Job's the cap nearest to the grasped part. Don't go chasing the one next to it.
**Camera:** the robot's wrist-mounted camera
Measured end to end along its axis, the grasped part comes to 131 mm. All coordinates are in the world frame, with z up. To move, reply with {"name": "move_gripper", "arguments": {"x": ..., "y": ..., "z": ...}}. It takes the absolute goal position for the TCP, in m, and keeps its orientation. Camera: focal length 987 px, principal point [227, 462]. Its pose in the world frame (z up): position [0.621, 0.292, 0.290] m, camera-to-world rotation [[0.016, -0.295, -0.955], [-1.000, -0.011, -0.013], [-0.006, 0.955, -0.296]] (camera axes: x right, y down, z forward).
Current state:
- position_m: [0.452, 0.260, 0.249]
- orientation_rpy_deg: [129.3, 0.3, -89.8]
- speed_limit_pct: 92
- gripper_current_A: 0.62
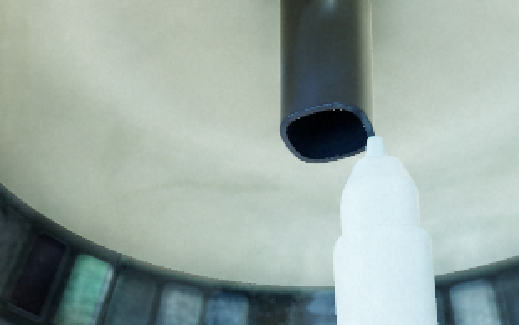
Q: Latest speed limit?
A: 92%
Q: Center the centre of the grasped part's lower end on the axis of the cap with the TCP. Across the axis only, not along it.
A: {"name": "move_gripper", "arguments": {"x": 0.452, "y": 0.269, "z": 0.249}}
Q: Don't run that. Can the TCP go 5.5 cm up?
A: {"name": "move_gripper", "arguments": {"x": 0.452, "y": 0.260, "z": 0.304}}
